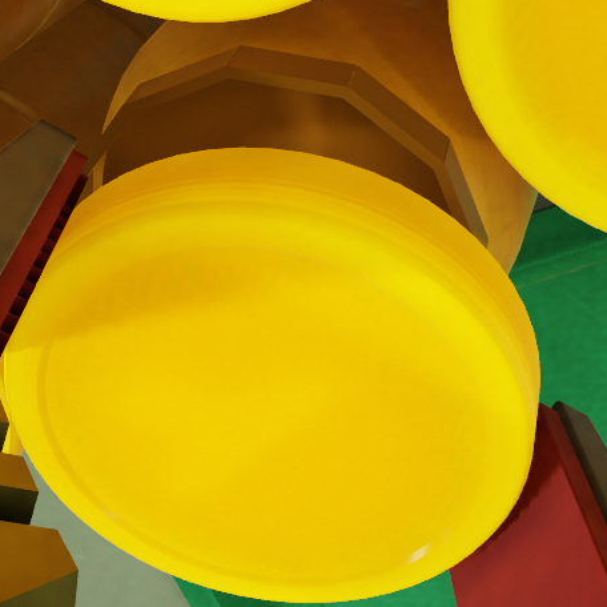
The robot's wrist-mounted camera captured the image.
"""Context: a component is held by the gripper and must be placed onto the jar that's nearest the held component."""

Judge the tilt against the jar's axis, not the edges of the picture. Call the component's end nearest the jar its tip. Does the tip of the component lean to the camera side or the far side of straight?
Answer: It leans to the camera side, by 7°.

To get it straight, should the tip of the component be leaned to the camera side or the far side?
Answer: Lean it 7° to the far side.

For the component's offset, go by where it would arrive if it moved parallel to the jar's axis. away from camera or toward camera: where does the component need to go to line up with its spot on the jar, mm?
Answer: toward camera, 2.6 mm

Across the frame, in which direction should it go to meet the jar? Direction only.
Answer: left

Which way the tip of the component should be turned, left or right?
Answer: It should be turned to the right.
